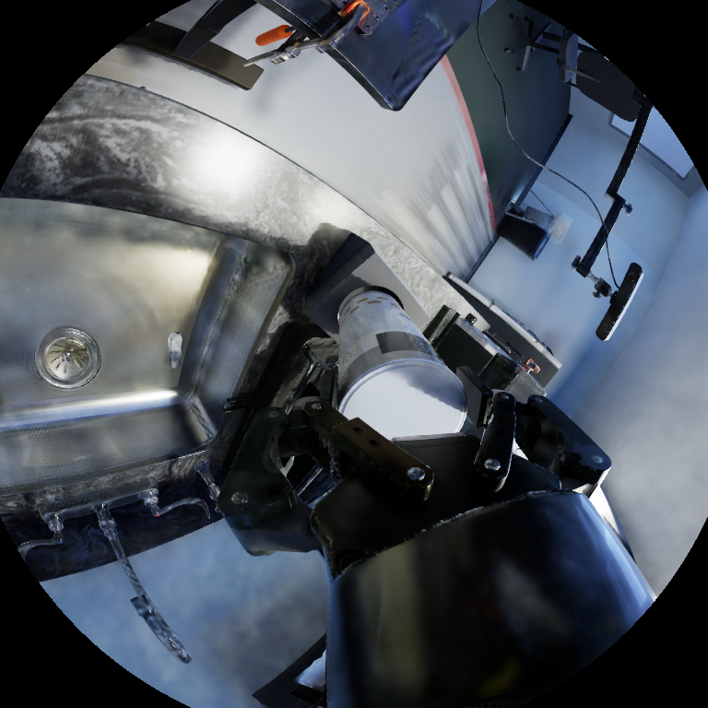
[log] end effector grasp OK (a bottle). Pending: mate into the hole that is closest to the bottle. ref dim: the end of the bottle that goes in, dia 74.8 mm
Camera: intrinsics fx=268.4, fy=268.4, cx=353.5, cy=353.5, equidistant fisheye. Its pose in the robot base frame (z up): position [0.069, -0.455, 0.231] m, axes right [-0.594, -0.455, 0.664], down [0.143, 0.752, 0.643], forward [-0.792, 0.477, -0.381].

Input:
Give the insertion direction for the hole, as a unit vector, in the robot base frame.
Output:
[-0.70, 0.00, -0.71]
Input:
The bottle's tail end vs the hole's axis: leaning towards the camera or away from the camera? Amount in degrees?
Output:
Towards, 9°
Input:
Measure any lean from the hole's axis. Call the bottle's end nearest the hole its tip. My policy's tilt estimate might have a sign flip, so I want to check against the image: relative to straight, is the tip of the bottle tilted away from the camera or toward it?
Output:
The tip is tilted away from the camera.
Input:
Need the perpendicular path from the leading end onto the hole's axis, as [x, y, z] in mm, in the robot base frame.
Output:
[-0.9, -0.5, 0.9]
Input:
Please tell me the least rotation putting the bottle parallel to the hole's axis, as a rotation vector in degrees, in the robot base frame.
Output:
[-6, -5, 6]
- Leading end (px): (371, 322)
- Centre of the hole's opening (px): (371, 317)
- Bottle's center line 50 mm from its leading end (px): (377, 338)
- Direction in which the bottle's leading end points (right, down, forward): [-0.04, -0.41, 0.91]
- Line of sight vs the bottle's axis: 19°
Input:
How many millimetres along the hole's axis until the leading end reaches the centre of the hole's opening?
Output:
Can't tell exactly at this size: probably 0 to 18 mm. A closer look would settle it.
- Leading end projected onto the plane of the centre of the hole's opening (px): (370, 317)
